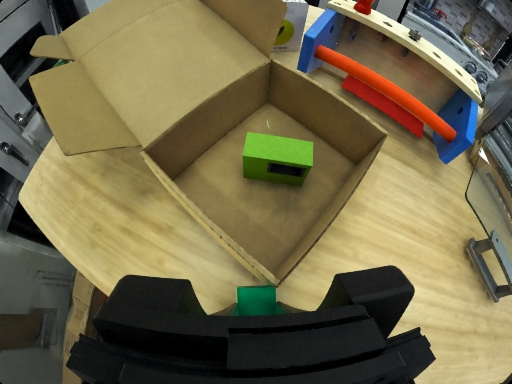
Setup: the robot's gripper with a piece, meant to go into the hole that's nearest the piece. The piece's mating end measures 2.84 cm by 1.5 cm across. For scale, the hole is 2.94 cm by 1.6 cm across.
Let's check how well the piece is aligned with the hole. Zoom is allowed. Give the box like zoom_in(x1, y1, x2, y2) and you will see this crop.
zoom_in(140, 130, 390, 380)
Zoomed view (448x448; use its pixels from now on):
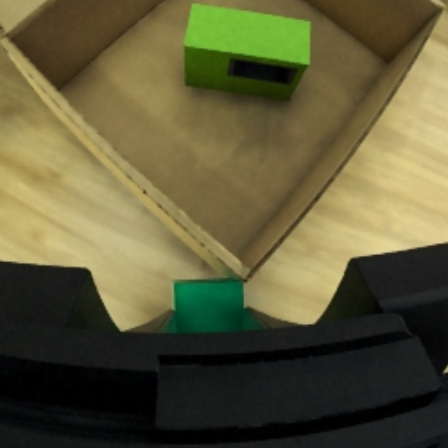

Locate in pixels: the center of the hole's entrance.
[261, 71]

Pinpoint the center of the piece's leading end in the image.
[206, 280]

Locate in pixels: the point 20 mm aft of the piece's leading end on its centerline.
[207, 325]

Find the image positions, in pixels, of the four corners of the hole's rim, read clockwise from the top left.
[235, 60], [293, 69], [286, 83], [232, 74]

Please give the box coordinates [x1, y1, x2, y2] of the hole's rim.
[232, 60, 293, 83]

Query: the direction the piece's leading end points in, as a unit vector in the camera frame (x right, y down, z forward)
[-0.03, -0.95, 0.32]

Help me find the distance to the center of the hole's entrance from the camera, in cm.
20.4 cm

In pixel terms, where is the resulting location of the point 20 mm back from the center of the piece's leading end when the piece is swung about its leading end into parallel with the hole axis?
[199, 325]

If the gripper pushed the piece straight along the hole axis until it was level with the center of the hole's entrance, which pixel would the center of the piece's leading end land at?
[236, 61]

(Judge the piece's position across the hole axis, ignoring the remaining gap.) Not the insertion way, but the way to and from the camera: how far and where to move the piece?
7.6 mm farther from the camera

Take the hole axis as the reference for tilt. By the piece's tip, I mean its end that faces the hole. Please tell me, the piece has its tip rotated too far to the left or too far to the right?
Too far to the left.

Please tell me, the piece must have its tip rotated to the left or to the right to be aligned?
To the right.

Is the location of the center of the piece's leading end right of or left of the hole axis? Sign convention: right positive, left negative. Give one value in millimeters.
-13.4

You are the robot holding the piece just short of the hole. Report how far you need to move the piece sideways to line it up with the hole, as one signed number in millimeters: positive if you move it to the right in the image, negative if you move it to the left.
+13.4 mm

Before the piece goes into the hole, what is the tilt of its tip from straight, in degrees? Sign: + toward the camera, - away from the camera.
+4°

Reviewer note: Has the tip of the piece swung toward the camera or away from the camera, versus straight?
The tip has swung 4° toward the camera.

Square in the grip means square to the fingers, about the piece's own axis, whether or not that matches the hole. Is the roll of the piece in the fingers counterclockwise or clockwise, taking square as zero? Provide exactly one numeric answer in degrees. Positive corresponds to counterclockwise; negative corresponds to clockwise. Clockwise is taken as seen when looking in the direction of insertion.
-7
